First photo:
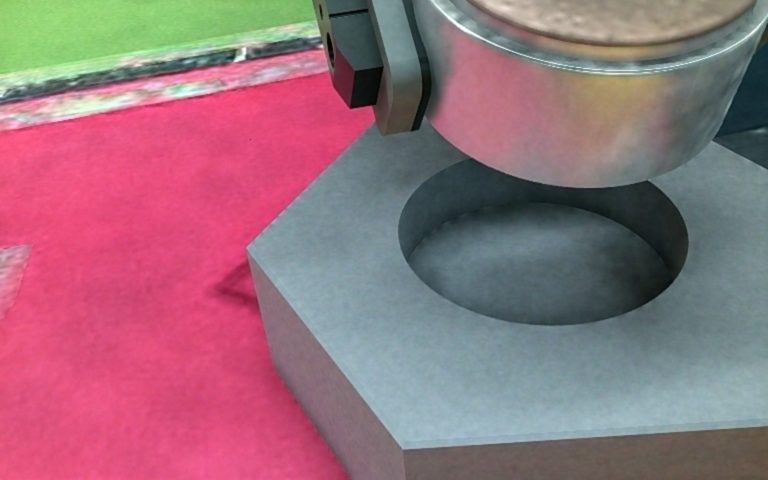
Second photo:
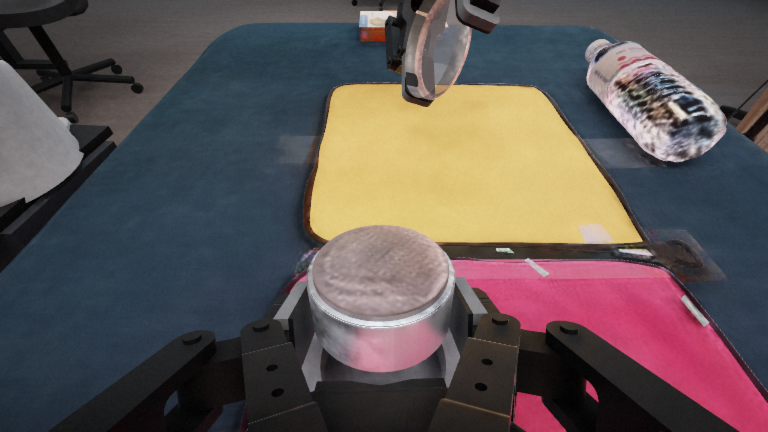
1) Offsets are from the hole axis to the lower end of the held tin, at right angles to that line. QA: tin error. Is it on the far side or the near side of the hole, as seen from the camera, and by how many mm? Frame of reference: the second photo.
Far side, 5.0 mm
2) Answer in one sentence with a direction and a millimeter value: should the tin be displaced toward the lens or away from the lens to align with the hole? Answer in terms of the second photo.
It should be displaced 5.0 mm toward the lens.
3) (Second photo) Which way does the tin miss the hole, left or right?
left
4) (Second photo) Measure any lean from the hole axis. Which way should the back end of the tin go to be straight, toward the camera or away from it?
Toward the camera, by 13.5°.
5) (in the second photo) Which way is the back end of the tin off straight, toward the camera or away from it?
Away from the camera, by 13.5°.
